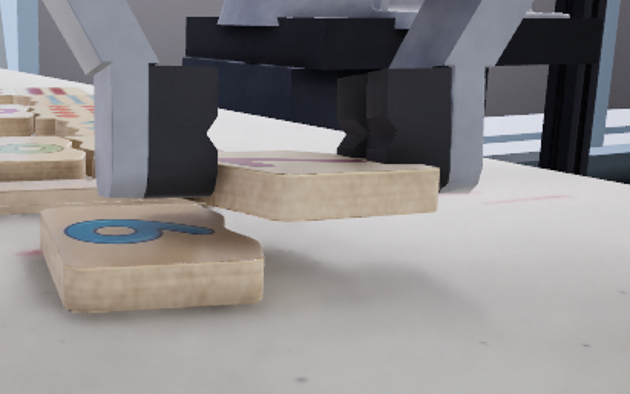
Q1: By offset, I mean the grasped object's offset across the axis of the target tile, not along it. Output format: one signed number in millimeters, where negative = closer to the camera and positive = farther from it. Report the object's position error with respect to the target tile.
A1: 4
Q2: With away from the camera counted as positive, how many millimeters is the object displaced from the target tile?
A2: 4 mm
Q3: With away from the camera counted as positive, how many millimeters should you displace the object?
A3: -4 mm
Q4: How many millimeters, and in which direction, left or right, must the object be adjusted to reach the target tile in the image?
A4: 21 mm, left
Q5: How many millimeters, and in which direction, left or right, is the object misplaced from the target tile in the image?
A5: 21 mm, right
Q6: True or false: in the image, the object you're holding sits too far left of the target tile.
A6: False
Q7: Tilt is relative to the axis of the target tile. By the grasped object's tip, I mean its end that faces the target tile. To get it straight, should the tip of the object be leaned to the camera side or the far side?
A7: Lean it 5° to the far side.
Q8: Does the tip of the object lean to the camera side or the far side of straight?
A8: It leans to the camera side, by 5°.
